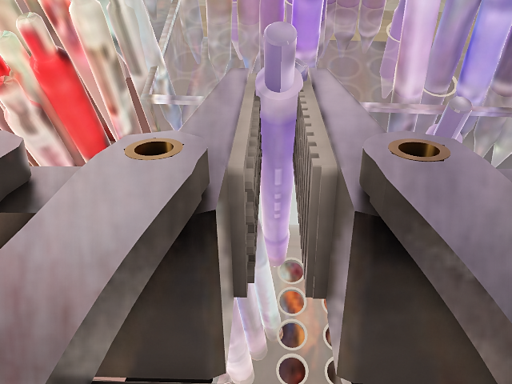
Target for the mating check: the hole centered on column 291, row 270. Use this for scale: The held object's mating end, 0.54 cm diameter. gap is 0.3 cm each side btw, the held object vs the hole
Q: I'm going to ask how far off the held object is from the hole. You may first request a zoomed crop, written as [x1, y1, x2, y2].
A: [220, 210, 320, 310]
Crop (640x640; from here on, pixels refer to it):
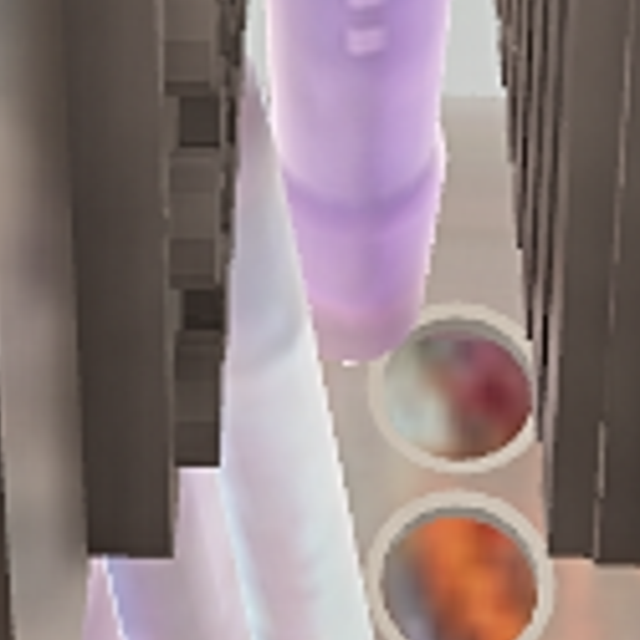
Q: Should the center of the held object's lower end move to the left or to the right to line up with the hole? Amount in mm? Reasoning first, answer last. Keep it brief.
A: Lower end at (348, 356), hole at (458, 386)
Gap along the axis ≈ 0.9 mm
Pushed straight in, it lands at (348, 360)
Its miss has a component of 111.0 px to the left
Scale that way ≈ 13.26 px/mm
Offset = 111.0 / 13.26 = 8.4 mm
Answer: right, 8.4 mm
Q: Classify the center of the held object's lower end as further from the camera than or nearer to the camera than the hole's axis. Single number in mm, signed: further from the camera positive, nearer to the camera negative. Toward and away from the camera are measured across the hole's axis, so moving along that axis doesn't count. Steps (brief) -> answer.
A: Lower end at (348, 356), hole at (458, 386)
Gap along the axis ≈ 0.9 mm
Pushed straight in, it lands at (348, 360)
Its miss has a component of 19.4 px further from the camera
Scale that way ≈ 12.38 px/mm
Offset = 19.4 / 12.38 = 1.6 mm
Answer: +1.6
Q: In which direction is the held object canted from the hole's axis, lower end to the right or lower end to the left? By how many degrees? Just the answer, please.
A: left, 1°
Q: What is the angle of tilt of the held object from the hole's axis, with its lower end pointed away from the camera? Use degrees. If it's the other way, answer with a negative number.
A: +6
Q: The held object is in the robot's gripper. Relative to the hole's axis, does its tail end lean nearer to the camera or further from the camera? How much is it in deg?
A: nearer, 6°
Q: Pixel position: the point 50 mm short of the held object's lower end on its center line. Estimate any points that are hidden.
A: (354, 117)
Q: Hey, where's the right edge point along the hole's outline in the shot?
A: (535, 391)
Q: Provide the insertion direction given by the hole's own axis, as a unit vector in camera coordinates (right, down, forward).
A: [0.04, 0.53, 0.85]
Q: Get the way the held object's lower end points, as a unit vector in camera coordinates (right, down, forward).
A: [0.03, 0.44, 0.90]
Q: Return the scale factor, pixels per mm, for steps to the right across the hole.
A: 13.3
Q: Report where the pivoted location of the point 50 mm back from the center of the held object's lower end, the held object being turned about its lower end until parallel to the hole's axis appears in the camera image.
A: (349, 42)
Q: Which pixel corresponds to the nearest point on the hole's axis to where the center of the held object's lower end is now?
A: (458, 382)
